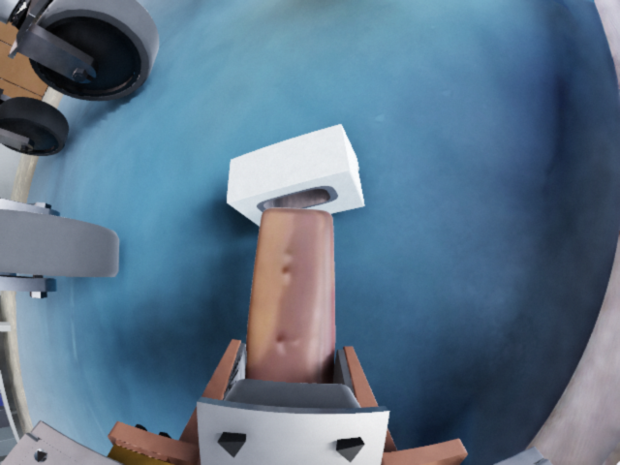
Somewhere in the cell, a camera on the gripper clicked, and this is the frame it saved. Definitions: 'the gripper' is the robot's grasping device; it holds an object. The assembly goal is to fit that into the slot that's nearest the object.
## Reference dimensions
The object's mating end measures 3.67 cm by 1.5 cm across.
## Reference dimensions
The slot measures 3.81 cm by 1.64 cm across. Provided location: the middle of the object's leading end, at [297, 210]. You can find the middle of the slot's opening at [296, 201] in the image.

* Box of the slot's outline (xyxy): [263, 188, 330, 212]
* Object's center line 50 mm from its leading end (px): [291, 312]
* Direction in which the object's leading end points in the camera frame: [0.05, -0.96, 0.27]
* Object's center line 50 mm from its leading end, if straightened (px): [304, 311]
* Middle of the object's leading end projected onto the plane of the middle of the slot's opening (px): [296, 191]

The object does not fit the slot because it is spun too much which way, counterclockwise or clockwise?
clockwise

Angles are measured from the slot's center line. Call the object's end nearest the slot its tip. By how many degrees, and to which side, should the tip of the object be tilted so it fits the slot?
7° to the left

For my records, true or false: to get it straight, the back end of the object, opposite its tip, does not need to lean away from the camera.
True

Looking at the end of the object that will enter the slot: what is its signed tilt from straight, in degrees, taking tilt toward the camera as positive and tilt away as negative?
7°

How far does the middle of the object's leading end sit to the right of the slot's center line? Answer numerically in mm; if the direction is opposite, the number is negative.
0.3

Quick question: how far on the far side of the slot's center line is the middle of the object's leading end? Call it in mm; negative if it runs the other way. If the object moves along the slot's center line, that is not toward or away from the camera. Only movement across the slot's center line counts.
-11.2

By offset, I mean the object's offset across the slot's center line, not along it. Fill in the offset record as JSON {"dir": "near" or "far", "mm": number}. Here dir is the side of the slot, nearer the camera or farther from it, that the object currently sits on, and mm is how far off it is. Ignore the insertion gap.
{"dir": "near", "mm": 11.2}
